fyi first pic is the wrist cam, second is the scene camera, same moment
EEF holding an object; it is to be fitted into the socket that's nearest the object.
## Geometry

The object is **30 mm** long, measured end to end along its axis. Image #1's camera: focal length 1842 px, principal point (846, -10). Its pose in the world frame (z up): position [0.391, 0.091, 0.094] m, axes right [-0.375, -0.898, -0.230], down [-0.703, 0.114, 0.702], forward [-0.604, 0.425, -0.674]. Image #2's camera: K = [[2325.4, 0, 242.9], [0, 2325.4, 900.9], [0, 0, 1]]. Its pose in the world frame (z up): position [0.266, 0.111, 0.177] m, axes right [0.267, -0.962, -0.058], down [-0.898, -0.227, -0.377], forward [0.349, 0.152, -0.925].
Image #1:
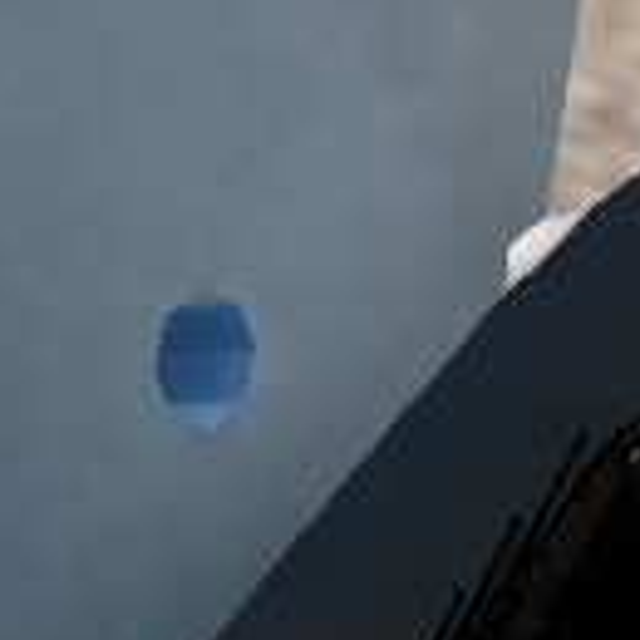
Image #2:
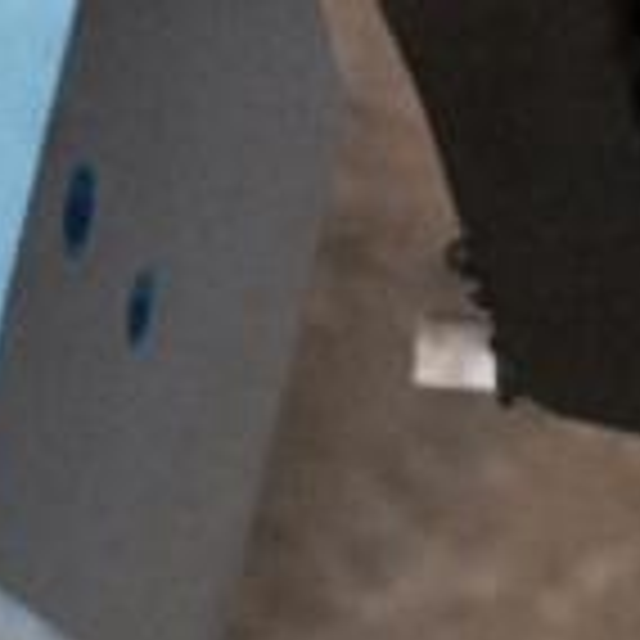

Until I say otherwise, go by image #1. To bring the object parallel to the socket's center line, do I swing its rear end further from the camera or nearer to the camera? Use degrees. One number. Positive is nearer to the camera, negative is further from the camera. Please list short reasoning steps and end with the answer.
If it were straight, the object would be seen about 55° from end-on
It's seen about 49° from end-on
Its rear end leans 55 - 49 = 6° nearer to the camera, so its leading end points further from the camera
Answer: -6
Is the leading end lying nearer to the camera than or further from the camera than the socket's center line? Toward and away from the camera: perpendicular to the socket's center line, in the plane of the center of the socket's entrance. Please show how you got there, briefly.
Image #1: leading end at (541, 286), socket at (206, 359)
Image #2: leading end at (415, 346), socket at (140, 305)
Let g be the gap along the axis, d the offset away from image #1's camera, and s the offset downward in image #1
s ≈ -2.1 mm
In image #1 it looks 11.4 mm out along the axis: 0.71 g + 0.71 d + 0.01 s = 11.4
In image #2 it looks -0.8 mm across the axis (down is positive): 1.0 d + 0.05 s = -0.8
Solving: g = 16.8 mm, d = -0.7 mm
Answer: Nearer
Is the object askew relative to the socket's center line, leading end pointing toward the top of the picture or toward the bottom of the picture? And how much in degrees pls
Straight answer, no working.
6 deg down
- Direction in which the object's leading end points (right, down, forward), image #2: [-0.99, -0.10, 0.08]
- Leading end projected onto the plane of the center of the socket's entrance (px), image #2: (151, 294)
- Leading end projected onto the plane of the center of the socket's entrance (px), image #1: (194, 305)
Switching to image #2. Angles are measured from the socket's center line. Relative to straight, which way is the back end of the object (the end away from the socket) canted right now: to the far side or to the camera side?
Far side
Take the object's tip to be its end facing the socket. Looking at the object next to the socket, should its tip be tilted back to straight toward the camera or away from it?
Its tip should be tilted back away from the camera.
